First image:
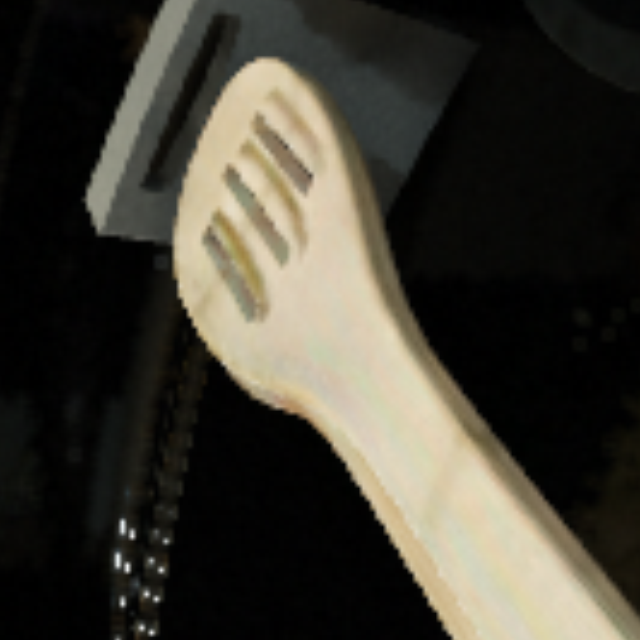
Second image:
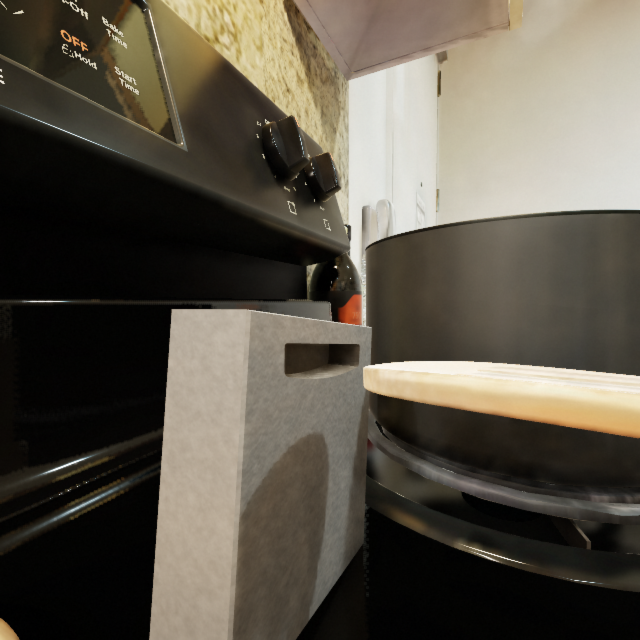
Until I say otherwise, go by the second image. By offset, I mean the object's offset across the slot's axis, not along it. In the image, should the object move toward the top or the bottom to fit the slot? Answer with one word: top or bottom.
top
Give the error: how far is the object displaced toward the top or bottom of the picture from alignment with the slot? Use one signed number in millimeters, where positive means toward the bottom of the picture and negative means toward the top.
+2.8 mm
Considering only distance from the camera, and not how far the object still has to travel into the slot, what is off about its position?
It is too close to the camera
